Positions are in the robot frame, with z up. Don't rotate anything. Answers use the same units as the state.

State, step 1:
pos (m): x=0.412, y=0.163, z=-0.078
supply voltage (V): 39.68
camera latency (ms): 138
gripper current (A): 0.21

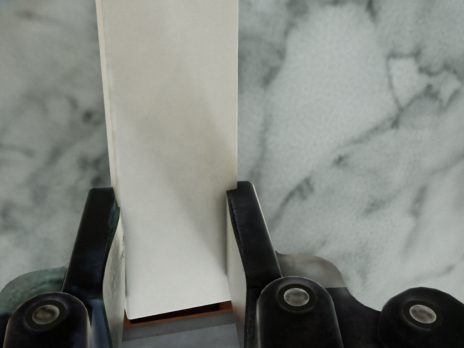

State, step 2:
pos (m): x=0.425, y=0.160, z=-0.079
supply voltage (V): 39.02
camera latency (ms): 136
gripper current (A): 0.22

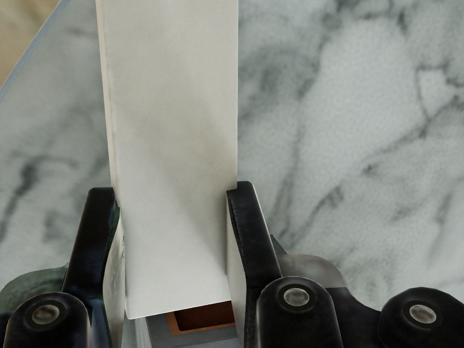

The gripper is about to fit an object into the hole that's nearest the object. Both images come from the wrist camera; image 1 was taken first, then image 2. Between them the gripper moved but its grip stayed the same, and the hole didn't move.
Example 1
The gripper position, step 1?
x=0.412, y=0.163, z=-0.078
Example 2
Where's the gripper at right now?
x=0.425, y=0.160, z=-0.079
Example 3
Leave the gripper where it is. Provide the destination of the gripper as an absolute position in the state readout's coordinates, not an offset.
x=0.425, y=0.160, z=-0.079
